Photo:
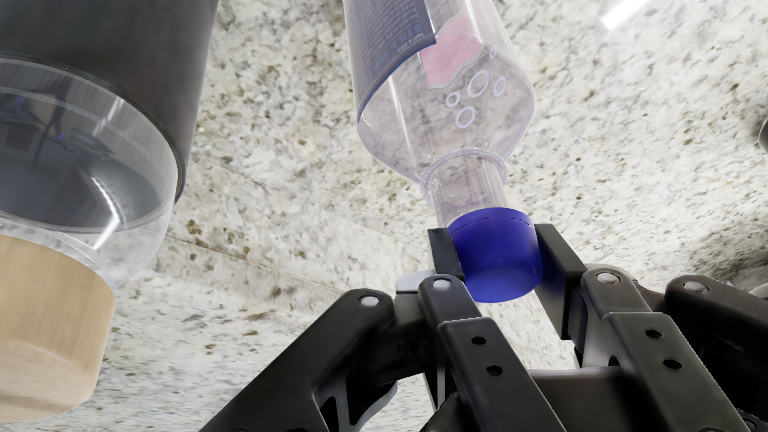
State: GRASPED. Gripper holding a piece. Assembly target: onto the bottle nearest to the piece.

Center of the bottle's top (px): (476, 227)
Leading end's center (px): (488, 233)
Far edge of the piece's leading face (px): (494, 256)
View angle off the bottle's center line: 56°
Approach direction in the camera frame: [-0.11, -0.78, 0.61]
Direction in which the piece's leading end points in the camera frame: [-0.02, -0.80, 0.60]
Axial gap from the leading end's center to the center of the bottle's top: 2.4 mm
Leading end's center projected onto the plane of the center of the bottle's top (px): (486, 228)
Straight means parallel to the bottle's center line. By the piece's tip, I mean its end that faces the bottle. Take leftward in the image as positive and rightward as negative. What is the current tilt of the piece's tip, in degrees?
-5°
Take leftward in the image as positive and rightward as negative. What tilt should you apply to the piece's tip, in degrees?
5°
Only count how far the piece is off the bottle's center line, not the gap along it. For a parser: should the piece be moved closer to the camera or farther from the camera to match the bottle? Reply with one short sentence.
It should be moved closer to the camera.
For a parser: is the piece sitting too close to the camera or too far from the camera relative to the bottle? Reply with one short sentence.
It is too far from the camera.
